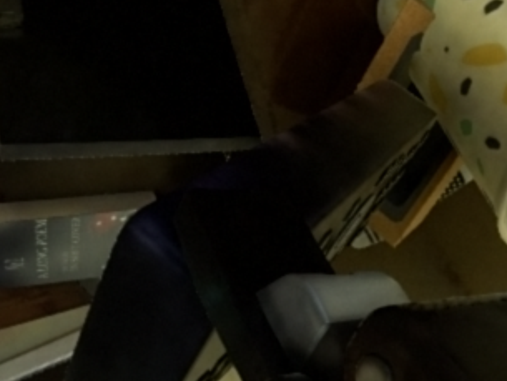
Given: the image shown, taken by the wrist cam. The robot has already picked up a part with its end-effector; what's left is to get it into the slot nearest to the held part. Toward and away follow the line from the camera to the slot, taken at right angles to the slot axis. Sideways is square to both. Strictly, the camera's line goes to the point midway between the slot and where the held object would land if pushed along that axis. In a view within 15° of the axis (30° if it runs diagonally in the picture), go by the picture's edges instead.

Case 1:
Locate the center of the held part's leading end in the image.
(375, 154)

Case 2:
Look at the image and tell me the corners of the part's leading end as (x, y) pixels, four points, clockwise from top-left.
(386, 77), (439, 114), (365, 225), (317, 189)

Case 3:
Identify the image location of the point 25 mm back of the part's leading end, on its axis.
(350, 175)

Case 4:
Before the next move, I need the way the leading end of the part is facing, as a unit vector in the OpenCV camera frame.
[0.33, -0.19, 0.92]

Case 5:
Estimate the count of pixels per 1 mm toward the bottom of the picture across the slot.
2.6

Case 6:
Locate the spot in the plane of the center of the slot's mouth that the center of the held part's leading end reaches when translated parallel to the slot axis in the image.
(400, 138)

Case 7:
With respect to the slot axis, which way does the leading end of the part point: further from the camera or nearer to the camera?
Further

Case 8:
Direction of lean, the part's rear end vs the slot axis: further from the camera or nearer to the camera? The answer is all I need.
Nearer

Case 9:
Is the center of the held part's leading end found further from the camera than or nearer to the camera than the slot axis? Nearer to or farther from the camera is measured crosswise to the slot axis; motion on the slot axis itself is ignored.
Further
